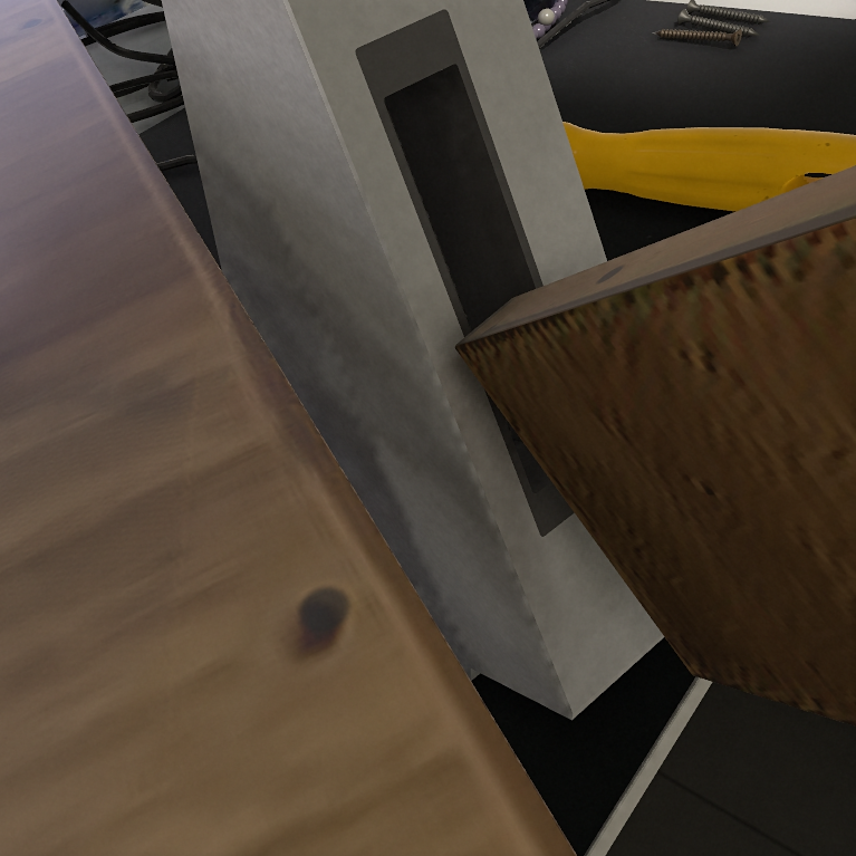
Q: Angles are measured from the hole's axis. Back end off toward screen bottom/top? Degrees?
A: Toward screen top, 8°

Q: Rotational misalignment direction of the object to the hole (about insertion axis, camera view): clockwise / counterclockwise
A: counterclockwise

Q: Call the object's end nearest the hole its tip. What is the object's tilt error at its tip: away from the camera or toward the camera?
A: The tip is off by 13° away from the camera.

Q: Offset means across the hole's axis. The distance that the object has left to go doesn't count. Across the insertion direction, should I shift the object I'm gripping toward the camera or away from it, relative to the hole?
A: I should shift it toward the camera.

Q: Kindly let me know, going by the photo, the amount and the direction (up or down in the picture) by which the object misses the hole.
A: Down, 29.6 mm
